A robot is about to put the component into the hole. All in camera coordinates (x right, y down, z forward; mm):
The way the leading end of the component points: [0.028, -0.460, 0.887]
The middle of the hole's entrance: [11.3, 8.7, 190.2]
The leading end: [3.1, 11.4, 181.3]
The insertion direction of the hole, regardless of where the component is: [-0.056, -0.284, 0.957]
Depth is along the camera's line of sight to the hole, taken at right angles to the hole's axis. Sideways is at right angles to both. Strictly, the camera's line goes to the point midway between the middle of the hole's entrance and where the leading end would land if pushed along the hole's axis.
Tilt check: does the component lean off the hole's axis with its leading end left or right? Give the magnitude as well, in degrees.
7 degrees right
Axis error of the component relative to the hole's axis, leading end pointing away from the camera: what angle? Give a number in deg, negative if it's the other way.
-9
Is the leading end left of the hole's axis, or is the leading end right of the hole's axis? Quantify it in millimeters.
8.4 mm left
